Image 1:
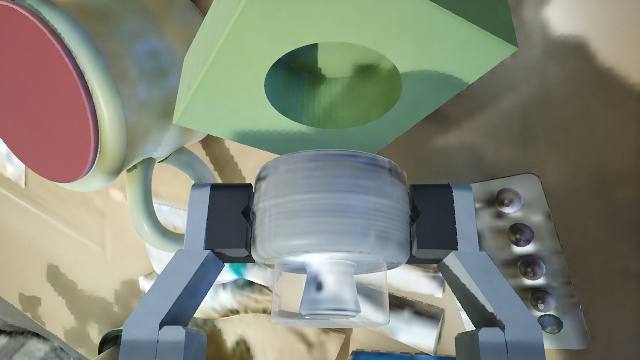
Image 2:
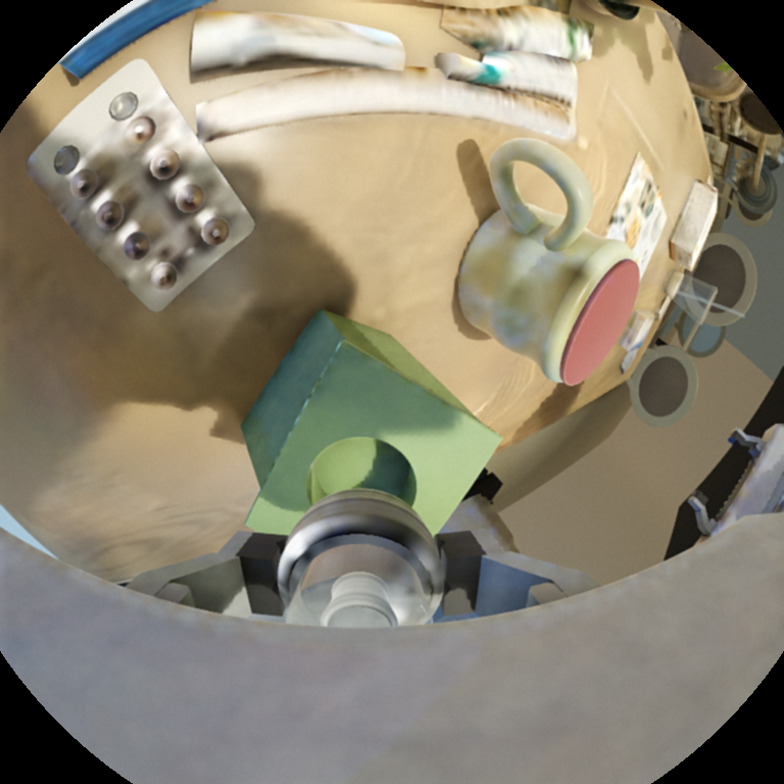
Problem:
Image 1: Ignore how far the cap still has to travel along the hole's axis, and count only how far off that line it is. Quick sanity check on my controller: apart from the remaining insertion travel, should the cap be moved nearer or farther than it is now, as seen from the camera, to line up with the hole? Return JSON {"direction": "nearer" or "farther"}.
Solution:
{"direction": "farther"}
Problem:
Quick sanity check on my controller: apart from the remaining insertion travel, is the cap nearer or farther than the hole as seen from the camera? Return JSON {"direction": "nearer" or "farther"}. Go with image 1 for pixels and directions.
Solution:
{"direction": "nearer"}
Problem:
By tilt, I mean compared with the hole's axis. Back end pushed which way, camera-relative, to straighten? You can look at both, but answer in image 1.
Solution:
Toward the camera.
